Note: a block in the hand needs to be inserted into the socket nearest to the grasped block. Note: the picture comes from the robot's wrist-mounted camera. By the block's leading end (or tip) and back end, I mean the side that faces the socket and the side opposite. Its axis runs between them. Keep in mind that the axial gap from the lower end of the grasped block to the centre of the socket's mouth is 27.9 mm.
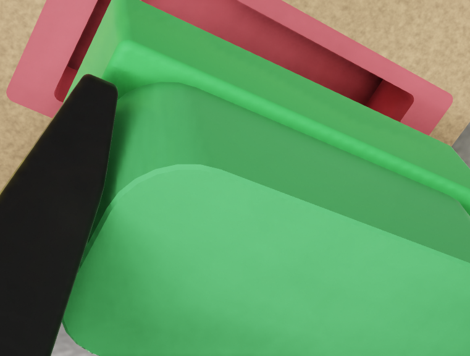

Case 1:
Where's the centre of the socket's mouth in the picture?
[242, 97]
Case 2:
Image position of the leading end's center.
[257, 158]
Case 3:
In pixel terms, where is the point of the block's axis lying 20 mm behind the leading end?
[285, 230]
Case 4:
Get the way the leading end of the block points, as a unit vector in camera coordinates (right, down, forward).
[-0.23, -0.53, 0.82]
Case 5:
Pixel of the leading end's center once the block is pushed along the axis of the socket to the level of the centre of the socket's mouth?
[239, 91]
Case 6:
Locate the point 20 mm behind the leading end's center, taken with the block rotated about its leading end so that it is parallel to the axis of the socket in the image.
[276, 225]
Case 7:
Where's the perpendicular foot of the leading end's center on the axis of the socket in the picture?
[261, 165]
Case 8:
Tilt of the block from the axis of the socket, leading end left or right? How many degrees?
3.3° left
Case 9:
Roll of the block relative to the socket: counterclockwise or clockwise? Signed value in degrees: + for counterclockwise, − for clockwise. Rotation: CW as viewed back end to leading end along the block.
0.7
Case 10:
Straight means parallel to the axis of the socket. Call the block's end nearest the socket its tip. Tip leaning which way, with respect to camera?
Toward the camera.
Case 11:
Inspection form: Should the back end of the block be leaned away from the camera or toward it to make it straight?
The back end should be leaned 3.4° toward the camera.
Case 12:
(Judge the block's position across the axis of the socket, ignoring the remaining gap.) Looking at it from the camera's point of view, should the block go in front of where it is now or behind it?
behind
